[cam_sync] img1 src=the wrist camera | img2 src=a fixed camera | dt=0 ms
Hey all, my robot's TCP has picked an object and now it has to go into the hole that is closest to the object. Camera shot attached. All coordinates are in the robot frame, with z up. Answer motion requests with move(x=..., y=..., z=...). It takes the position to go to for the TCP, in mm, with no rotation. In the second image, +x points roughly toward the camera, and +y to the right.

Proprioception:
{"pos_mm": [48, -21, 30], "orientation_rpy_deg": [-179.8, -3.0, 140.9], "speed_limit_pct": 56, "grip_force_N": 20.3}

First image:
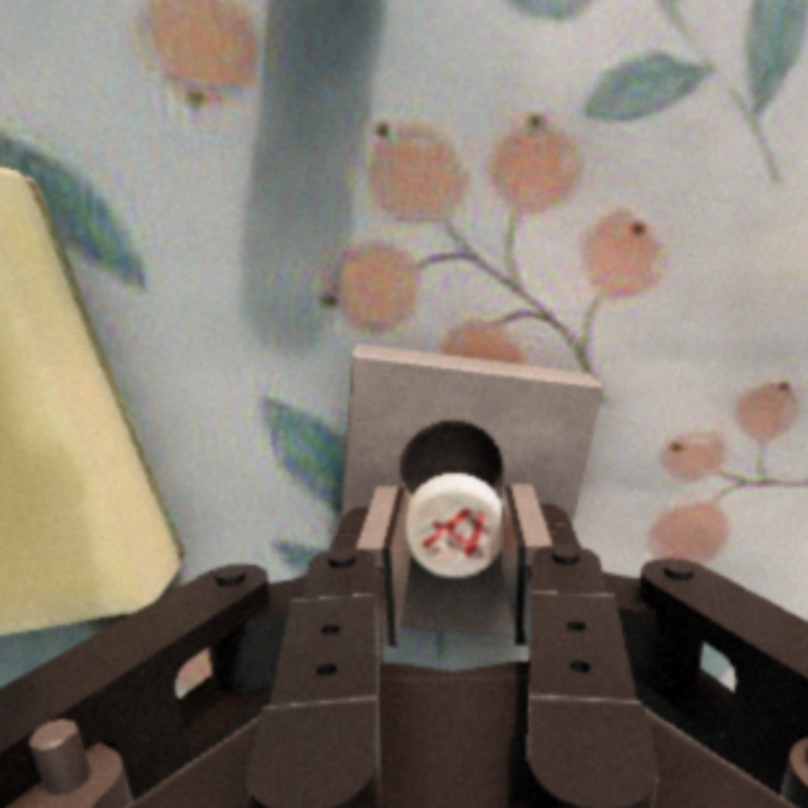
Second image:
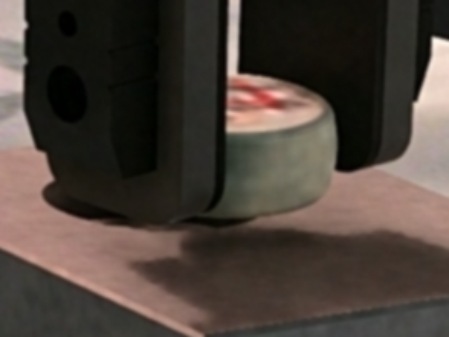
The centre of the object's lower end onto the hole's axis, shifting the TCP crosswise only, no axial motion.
move(x=42, y=-30, z=30)

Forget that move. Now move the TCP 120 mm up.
move(x=48, y=-21, z=150)
